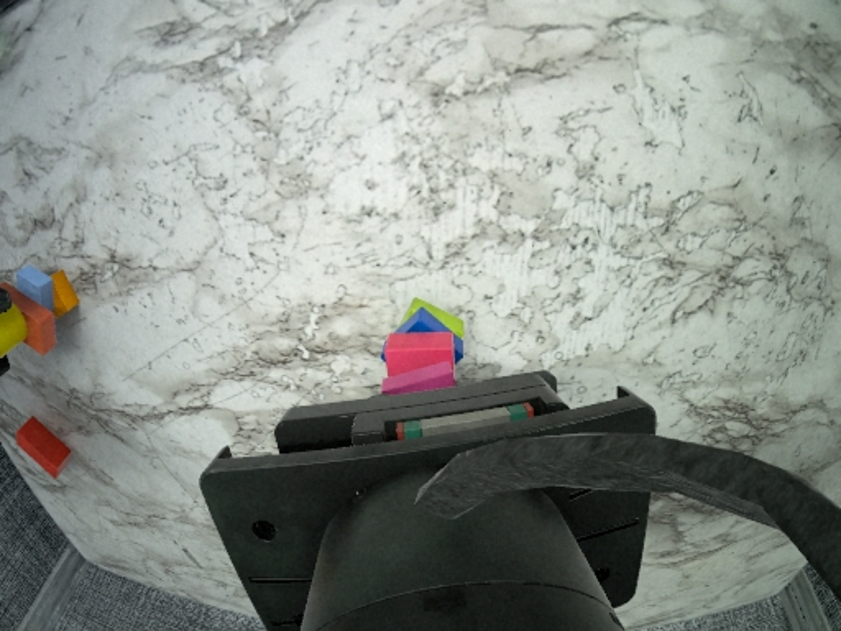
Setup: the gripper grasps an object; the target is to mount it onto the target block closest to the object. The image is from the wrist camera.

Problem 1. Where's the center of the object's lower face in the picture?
(424, 400)

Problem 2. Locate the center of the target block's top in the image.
(420, 376)

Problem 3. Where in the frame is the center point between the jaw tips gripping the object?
(424, 406)

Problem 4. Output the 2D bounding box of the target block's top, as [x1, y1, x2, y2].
[383, 348, 455, 402]

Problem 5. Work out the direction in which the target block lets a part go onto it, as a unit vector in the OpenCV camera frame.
[0.08, -0.46, 0.88]

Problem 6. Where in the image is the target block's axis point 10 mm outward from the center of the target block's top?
(418, 389)

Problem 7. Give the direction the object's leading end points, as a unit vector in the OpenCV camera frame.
[-0.05, -0.23, 0.97]

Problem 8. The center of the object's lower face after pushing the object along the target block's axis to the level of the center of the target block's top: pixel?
(426, 384)

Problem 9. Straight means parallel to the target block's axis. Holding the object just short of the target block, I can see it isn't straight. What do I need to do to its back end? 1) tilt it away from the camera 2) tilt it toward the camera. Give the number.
1

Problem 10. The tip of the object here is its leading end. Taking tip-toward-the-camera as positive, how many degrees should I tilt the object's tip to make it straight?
15.0 degrees

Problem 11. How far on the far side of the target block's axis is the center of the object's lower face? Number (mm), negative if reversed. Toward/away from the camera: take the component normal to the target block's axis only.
3.8

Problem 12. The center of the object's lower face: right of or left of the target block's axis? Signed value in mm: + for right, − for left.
3.1

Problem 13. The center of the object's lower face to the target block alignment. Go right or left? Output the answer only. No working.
Left

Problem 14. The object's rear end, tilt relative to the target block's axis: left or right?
Right

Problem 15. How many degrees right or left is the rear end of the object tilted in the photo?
5.5° right.

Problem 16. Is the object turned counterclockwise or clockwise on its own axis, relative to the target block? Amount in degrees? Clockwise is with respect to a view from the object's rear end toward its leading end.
11.8° counterclockwise

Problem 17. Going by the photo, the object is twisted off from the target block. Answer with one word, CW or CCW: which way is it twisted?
CCW
